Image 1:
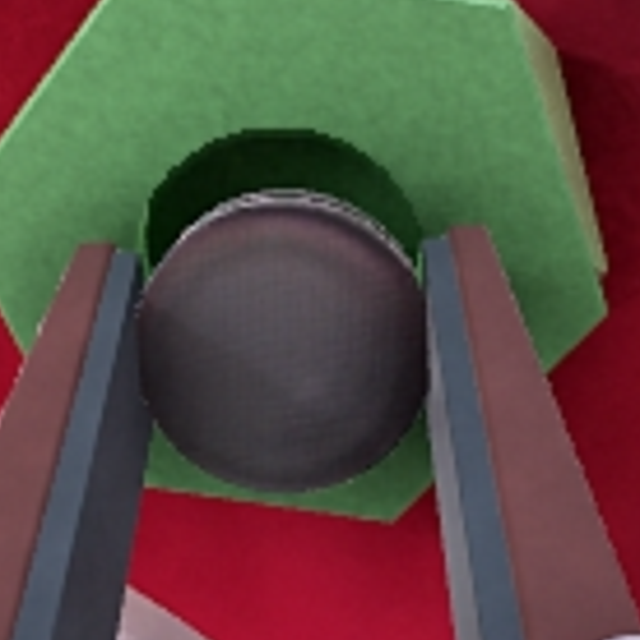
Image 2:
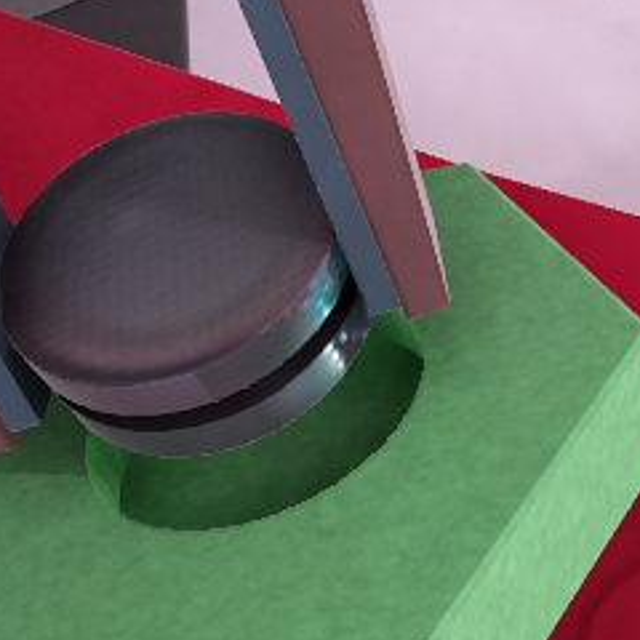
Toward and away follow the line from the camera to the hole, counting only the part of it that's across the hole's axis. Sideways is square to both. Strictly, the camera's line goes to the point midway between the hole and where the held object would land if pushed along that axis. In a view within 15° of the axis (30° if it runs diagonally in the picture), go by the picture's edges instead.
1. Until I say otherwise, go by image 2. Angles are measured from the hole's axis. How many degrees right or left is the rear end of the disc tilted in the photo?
4.0° left.

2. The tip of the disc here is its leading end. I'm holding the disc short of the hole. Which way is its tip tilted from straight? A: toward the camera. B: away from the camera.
B

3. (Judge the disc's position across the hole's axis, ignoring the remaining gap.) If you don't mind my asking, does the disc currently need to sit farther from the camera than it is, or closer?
closer
